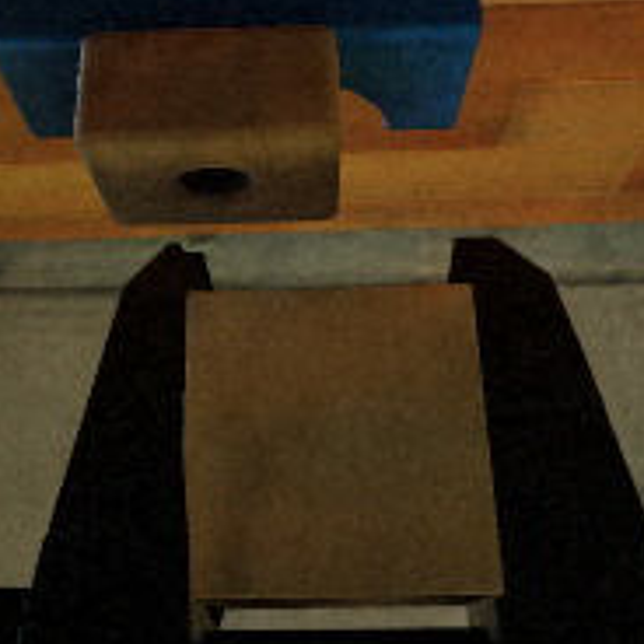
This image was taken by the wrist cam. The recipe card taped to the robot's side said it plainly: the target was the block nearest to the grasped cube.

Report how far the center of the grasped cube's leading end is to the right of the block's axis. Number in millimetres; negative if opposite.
13.2
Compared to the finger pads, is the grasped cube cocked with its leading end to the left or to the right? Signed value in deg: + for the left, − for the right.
0.1
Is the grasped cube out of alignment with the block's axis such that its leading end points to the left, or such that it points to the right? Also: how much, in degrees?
0.3° right
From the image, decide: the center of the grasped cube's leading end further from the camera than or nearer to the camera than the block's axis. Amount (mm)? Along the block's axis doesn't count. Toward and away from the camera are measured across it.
1.4 mm further
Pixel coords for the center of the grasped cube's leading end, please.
(330, 323)
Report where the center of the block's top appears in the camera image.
(216, 186)
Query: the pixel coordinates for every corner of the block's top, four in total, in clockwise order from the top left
(68, 141), (343, 132), (339, 224), (113, 231)
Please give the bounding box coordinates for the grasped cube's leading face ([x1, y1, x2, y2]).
[187, 282, 471, 355]
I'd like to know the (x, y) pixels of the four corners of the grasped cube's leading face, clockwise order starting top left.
(187, 291), (471, 282), (449, 349), (217, 355)
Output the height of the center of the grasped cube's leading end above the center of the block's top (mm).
16.5
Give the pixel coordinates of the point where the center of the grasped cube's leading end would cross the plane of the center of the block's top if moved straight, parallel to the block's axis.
(324, 188)
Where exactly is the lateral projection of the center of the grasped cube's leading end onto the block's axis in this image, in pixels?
(215, 322)
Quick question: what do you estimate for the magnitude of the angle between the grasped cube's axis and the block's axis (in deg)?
0.3
